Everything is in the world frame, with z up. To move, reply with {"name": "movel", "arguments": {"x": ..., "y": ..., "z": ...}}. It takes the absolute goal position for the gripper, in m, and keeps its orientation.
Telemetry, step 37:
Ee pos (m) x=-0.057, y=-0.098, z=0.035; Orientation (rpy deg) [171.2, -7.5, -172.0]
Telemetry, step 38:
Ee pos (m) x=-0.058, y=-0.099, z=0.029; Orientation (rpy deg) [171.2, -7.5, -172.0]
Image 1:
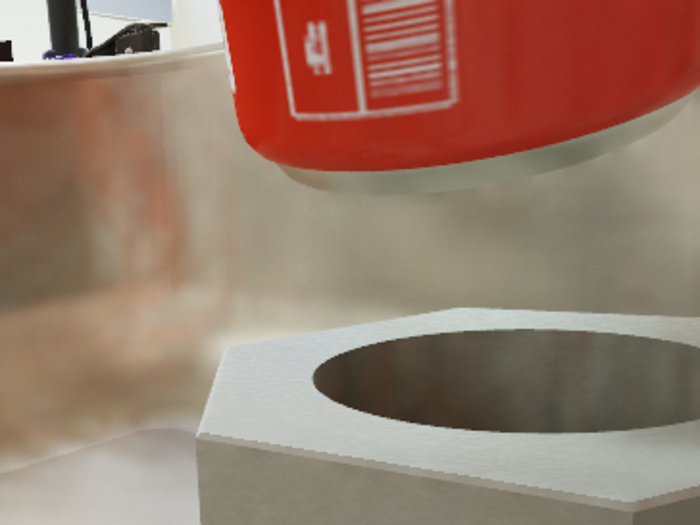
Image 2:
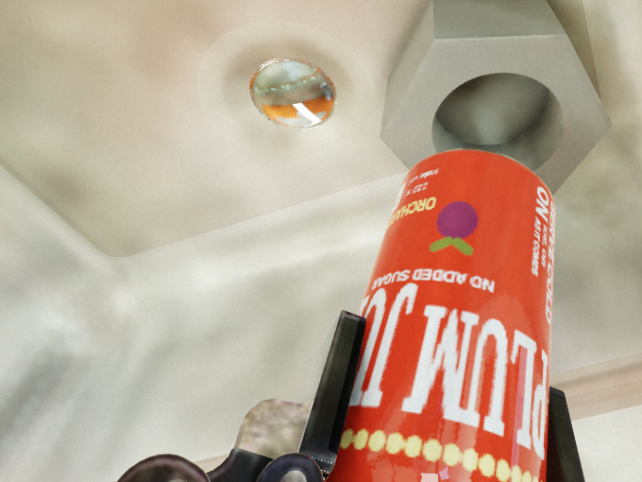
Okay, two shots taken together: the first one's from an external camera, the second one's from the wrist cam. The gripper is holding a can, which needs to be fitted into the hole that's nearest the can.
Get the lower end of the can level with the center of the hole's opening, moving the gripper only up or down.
{"name": "movel", "arguments": {"x": -0.058, "y": -0.099, "z": -0.006}}

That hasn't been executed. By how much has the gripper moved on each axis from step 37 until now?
x=-0.001, y=-0.001, z=-0.006
